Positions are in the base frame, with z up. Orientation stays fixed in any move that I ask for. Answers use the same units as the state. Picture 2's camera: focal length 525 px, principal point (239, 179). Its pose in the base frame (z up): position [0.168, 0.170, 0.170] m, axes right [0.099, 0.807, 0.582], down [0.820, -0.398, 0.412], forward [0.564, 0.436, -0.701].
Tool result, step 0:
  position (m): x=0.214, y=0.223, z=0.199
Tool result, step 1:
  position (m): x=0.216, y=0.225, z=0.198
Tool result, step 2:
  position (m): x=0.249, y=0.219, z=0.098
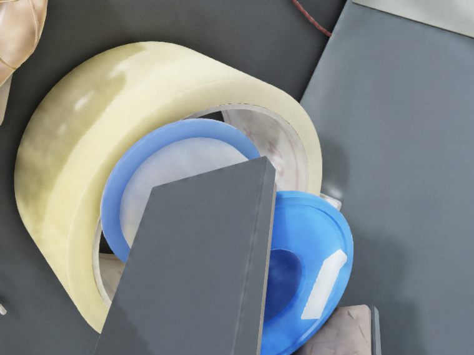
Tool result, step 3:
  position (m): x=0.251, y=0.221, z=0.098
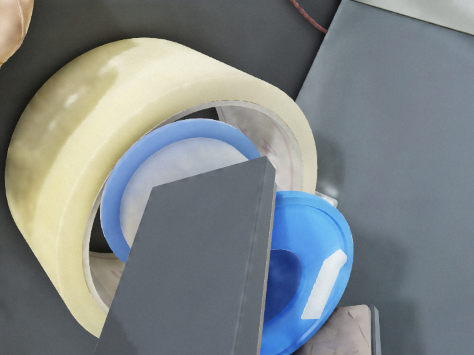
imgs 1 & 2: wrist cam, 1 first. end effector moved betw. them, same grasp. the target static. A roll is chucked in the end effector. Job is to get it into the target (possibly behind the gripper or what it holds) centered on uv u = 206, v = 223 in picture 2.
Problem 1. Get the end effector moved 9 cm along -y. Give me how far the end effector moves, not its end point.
x=0.000, y=-0.090, z=0.000

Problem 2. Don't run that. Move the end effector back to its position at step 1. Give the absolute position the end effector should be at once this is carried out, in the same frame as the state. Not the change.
x=0.216, y=0.225, z=0.198
